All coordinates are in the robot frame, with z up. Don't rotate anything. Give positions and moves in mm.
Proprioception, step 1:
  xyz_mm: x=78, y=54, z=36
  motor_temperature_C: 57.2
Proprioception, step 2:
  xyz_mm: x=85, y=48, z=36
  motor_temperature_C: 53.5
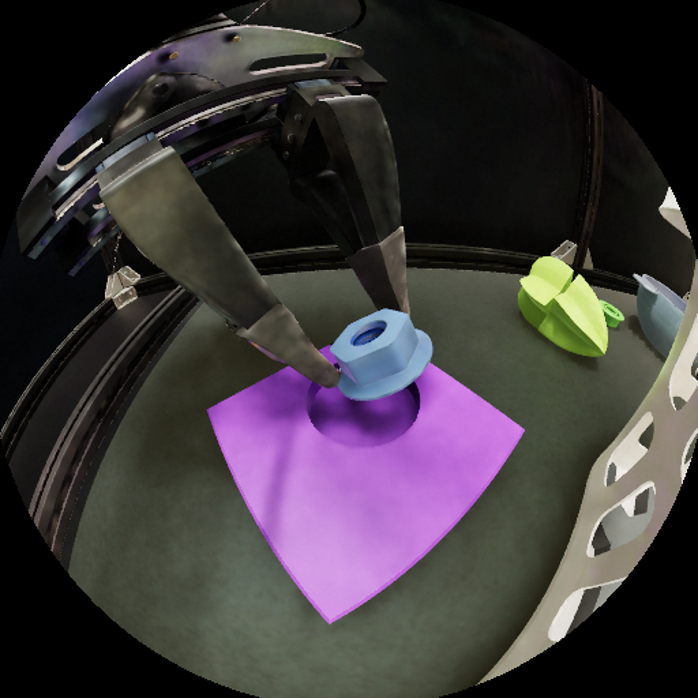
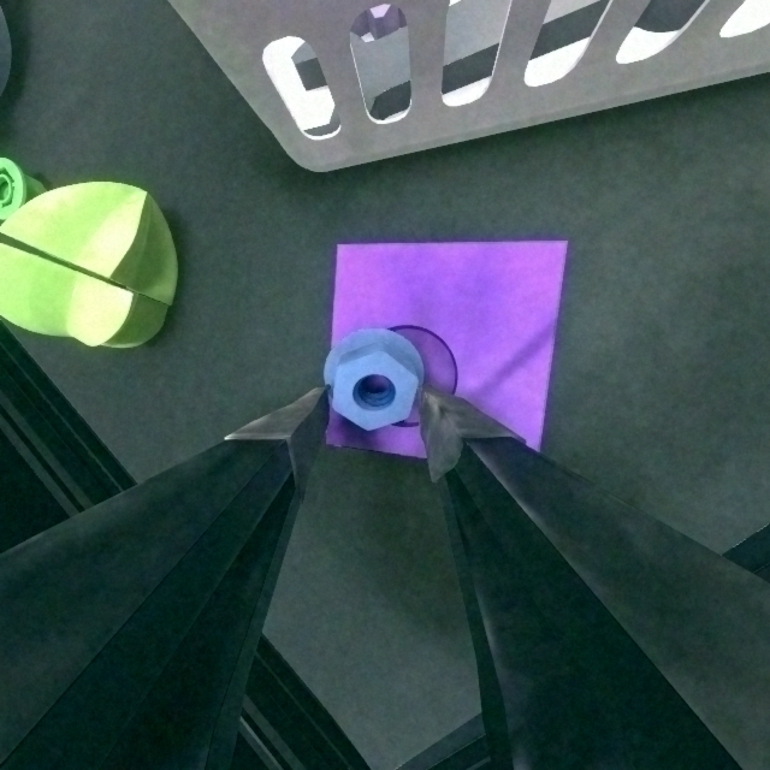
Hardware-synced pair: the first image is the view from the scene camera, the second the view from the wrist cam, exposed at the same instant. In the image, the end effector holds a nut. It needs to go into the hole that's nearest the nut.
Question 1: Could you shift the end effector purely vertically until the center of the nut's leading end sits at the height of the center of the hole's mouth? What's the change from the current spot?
x=0, y=0, z=-9
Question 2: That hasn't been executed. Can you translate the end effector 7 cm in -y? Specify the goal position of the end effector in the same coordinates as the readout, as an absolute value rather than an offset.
x=85, y=-22, z=36
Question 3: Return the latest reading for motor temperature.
53.5 C
